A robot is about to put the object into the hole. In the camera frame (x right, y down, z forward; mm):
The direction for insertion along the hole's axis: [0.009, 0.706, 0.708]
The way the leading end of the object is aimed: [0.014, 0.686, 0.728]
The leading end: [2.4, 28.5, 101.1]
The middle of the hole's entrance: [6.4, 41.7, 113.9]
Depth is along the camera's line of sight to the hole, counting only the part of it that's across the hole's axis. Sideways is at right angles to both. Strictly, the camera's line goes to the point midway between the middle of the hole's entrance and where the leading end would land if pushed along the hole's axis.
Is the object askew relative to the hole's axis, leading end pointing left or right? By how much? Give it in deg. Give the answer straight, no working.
0.2 deg right
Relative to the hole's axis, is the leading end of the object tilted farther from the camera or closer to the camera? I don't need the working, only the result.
Farther
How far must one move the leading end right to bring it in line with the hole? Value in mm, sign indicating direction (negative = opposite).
+3.8
